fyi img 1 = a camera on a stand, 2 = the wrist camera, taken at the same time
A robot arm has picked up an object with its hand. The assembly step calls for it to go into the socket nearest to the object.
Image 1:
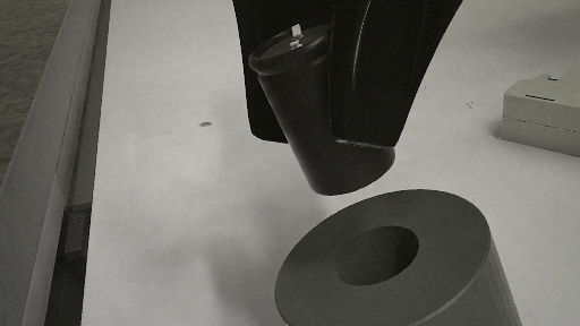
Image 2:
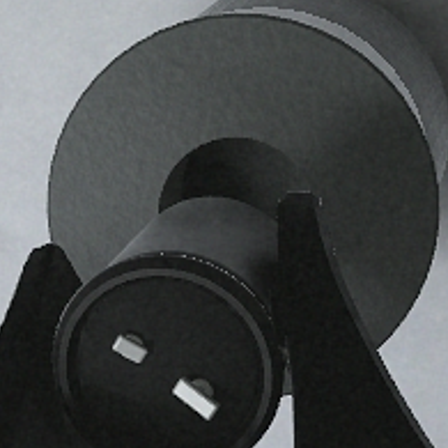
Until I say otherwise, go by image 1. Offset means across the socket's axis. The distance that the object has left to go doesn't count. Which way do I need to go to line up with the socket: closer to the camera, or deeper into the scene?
Closer to the camera.
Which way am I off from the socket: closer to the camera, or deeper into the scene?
Deeper into the scene.
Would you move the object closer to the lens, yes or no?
Yes
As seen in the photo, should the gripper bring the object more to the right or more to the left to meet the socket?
It should bring it more to the left.
